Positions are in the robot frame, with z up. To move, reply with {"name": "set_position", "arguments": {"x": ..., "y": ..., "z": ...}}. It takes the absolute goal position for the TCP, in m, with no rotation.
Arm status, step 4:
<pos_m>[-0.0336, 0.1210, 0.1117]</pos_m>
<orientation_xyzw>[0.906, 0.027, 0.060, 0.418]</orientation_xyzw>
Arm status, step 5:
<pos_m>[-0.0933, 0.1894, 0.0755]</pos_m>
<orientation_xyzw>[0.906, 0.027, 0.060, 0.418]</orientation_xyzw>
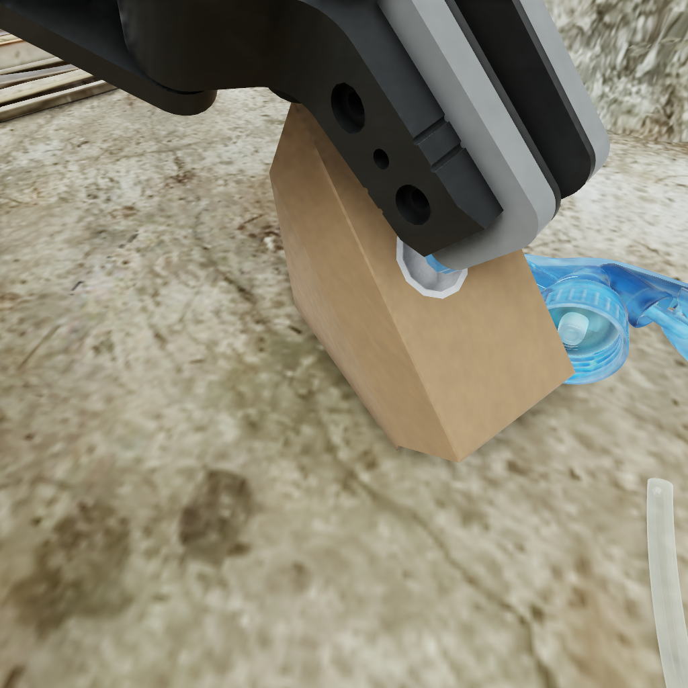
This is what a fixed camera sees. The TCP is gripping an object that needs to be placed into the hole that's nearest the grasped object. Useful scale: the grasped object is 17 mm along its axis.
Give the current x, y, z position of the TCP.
[-0.0933, 0.1894, 0.0755]
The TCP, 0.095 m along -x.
{"name": "set_position", "arguments": {"x": -0.1883, "y": 0.1894, "z": 0.0755}}
